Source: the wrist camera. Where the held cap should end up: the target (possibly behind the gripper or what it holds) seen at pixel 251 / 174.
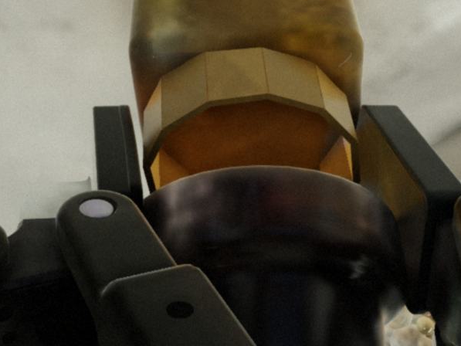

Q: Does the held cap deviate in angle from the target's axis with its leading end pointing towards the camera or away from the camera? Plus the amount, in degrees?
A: Towards, 10.5°
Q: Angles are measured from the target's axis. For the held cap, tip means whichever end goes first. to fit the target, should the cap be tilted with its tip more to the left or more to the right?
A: left
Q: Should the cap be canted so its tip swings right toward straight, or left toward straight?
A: Left
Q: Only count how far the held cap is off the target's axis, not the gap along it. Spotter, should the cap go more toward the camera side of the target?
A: Yes
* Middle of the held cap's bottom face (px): x=256, y=226
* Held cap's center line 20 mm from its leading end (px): x=265, y=338
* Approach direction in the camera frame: [0.06, -0.62, 0.78]
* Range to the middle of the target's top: 16.2 cm
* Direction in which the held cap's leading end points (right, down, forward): [0.06, -0.76, 0.65]
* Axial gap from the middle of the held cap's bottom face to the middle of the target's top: 9.3 mm
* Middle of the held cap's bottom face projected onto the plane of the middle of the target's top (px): x=251, y=187
